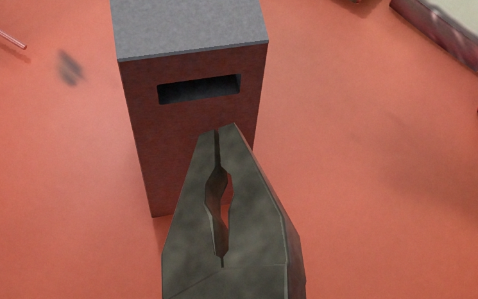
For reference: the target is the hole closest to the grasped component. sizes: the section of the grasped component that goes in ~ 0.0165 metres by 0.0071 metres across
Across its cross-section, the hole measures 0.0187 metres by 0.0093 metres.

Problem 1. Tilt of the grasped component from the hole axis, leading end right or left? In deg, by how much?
right, 5 deg
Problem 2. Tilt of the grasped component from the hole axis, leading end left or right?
right
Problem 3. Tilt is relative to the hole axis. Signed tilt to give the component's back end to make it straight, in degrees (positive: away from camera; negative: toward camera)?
+11°
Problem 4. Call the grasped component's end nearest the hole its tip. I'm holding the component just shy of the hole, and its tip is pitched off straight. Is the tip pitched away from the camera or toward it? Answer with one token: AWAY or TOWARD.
AWAY
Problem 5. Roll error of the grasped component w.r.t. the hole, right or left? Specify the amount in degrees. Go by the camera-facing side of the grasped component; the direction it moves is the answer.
left, 24 deg
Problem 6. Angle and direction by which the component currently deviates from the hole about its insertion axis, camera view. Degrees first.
24° counterclockwise
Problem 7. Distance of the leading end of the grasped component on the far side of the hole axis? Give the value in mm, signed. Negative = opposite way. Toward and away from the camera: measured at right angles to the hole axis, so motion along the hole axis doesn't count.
-2
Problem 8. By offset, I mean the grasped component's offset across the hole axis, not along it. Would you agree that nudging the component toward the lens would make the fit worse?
Yes
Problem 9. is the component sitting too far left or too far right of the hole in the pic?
too far right
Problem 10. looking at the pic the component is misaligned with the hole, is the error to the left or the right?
to the right
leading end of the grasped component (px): [220, 132]
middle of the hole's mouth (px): [199, 89]
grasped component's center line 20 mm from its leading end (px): [228, 214]
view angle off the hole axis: 61 deg
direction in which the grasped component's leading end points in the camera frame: [-0.16, -0.76, 0.63]
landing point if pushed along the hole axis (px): [210, 83]
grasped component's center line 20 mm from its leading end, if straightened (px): [238, 220]
